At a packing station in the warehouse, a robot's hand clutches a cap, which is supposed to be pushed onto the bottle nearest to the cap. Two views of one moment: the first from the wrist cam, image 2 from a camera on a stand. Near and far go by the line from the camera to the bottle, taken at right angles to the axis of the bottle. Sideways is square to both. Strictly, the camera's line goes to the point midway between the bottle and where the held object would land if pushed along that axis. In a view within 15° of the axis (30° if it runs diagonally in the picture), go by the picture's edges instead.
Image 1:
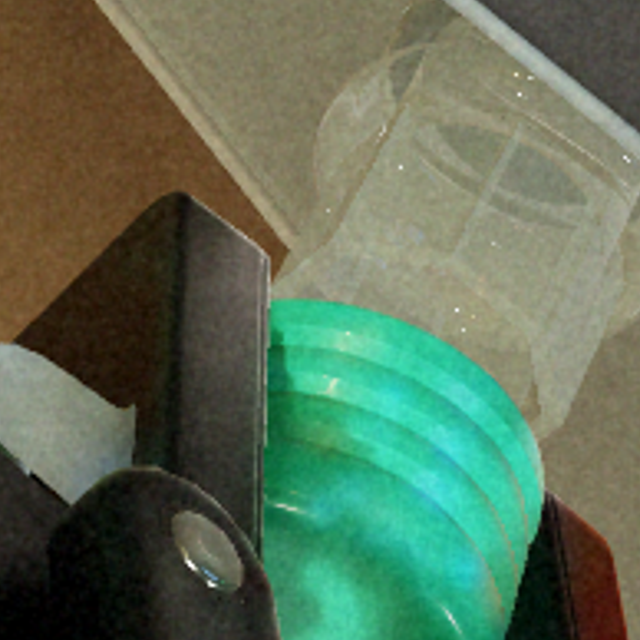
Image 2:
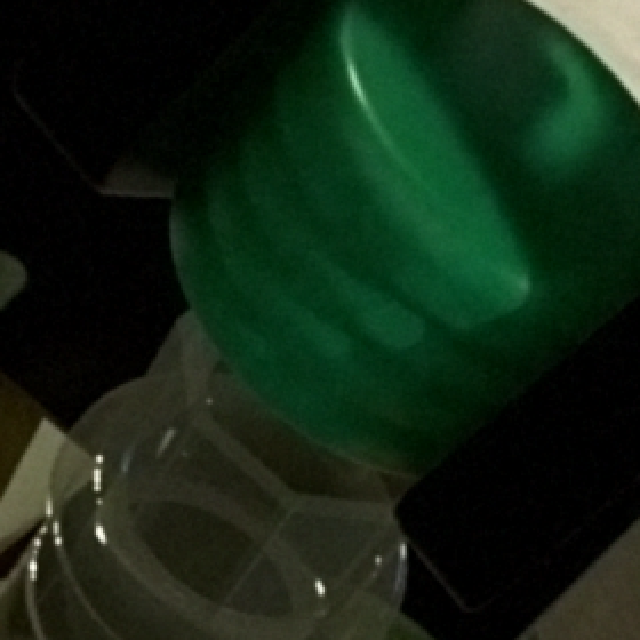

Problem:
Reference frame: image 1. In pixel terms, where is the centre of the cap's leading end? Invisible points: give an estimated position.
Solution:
(343, 439)
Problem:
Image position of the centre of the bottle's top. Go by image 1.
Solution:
(413, 358)
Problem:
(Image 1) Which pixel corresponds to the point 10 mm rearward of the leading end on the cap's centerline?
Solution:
(304, 560)
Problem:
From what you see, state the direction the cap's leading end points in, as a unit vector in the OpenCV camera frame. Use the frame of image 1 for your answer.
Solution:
[0.25, -0.68, 0.69]
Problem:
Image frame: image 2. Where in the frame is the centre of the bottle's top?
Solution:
(327, 391)
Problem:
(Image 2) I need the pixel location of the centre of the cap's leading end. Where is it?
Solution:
(358, 301)
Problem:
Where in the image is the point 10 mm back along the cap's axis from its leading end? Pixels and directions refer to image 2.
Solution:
(452, 198)
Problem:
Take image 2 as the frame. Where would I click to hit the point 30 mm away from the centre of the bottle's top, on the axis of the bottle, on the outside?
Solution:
(563, 50)
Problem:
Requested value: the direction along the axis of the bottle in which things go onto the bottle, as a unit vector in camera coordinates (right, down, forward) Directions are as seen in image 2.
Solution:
[-0.47, 0.60, 0.64]
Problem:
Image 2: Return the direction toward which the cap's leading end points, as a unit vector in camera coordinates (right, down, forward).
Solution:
[-0.58, 0.56, 0.60]
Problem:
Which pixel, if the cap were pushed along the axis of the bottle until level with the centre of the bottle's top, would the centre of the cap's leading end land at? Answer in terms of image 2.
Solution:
(303, 383)
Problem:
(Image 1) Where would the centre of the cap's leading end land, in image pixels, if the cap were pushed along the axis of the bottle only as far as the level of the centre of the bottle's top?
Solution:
(389, 350)
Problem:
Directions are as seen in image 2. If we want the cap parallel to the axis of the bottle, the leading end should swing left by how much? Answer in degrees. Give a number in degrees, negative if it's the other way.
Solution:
-7
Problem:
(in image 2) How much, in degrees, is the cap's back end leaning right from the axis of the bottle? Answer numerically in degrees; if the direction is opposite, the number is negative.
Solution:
7
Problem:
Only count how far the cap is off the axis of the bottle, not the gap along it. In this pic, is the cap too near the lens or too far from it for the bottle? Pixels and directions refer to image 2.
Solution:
Too near
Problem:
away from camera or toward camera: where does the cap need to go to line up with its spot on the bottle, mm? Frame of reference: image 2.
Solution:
away from camera, 0.6 mm
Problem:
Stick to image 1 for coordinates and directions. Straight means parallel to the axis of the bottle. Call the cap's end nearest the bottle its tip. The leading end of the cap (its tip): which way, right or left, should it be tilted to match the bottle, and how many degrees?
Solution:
Right, 7°
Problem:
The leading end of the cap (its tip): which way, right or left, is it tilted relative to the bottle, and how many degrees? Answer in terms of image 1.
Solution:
Left, 7°
